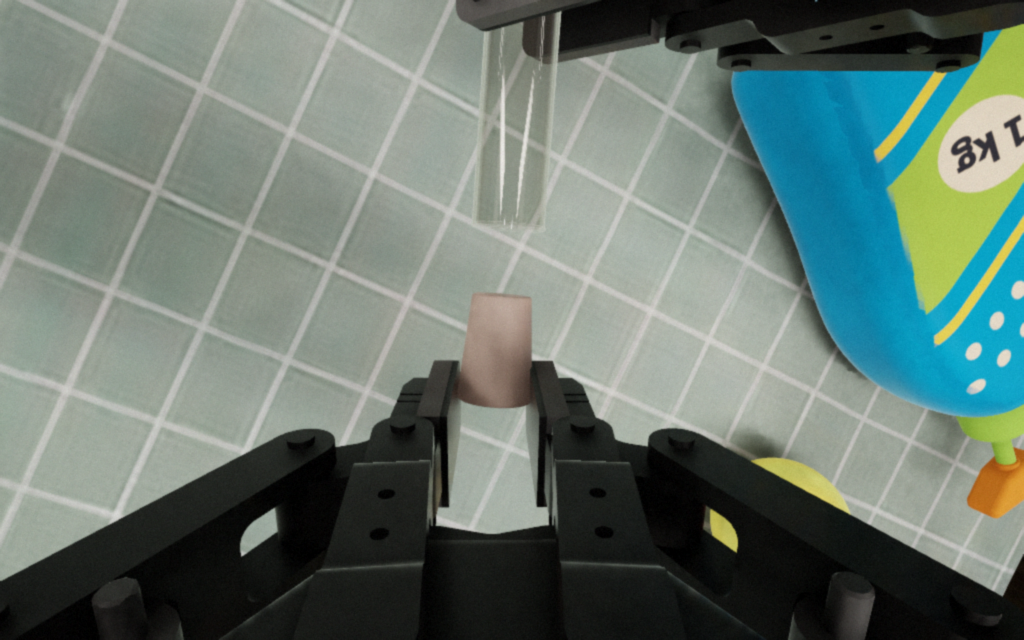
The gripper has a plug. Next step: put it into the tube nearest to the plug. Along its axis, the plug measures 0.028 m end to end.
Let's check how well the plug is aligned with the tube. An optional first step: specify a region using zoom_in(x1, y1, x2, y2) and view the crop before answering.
zoom_in(380, 140, 680, 440)
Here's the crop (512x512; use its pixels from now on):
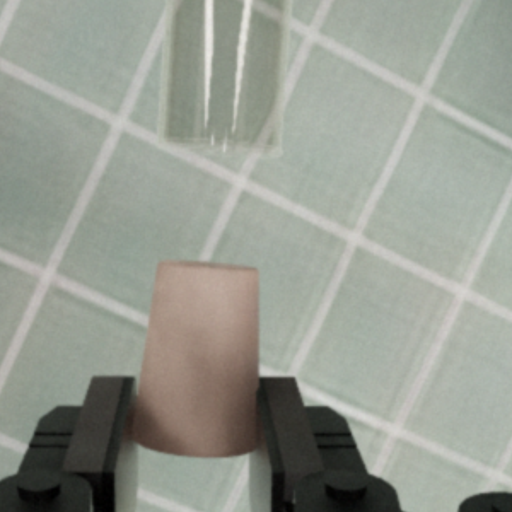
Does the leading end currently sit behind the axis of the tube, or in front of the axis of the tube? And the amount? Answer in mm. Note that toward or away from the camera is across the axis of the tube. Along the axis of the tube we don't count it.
Can't tell exactly from this view: somewhere between 6.0 mm in front and 15.0 mm behind. A closer look or another angle would help.
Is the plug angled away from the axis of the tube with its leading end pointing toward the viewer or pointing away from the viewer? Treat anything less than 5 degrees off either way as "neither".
neither
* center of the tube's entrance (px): (218, 152)
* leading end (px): (208, 264)
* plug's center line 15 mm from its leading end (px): (201, 362)
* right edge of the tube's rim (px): (273, 156)
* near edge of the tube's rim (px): (218, 149)
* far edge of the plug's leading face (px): (208, 261)
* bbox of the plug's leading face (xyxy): [157, 259, 259, 269]
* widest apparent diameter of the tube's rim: 110 px
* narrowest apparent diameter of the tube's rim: 6 px
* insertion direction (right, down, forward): [0.07, -0.99, -0.10]
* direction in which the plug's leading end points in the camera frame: [0.08, -0.99, -0.09]
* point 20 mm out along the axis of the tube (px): (209, 282)
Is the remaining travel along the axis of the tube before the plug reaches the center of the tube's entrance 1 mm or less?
no
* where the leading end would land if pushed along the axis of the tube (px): (216, 150)
